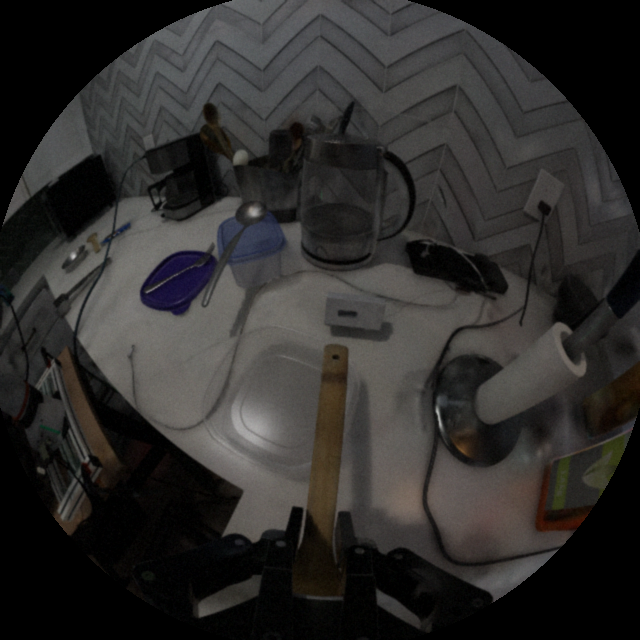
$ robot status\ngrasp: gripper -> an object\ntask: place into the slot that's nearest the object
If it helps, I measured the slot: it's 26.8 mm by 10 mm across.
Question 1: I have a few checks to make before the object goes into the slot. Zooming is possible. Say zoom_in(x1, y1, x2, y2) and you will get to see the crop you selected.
zoom_in(300, 290, 430, 420)
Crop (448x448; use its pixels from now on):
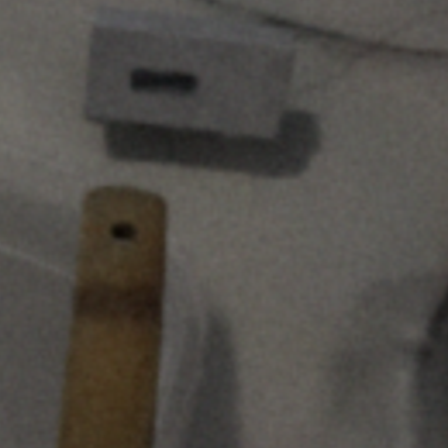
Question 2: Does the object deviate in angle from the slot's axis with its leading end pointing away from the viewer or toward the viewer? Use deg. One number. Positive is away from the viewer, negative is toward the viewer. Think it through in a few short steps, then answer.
If it were straight, the object would be seen about 34° from end-on
It's seen about 46° from end-on
Its rear end leans 46 - 34 = 12° away from the viewer, so its leading end points toward the viewer
Answer: -12
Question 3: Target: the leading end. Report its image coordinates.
(125, 193)
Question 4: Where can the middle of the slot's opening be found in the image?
(164, 83)
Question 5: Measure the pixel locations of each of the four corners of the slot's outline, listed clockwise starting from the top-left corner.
(132, 68), (199, 76), (195, 98), (129, 91)
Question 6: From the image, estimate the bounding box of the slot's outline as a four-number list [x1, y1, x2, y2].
[129, 68, 199, 98]
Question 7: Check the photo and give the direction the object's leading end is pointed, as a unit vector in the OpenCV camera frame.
[0.11, -0.64, 0.76]
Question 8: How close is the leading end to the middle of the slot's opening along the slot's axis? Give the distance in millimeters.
Hard to tell at this size: roughly 74 to 106 mm. A closer look would settle it.
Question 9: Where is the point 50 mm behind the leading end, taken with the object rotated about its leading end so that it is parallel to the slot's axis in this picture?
(116, 303)
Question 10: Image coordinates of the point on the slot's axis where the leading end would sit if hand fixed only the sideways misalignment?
(164, 201)
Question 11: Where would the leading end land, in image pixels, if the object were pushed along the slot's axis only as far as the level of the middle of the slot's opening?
(134, 76)
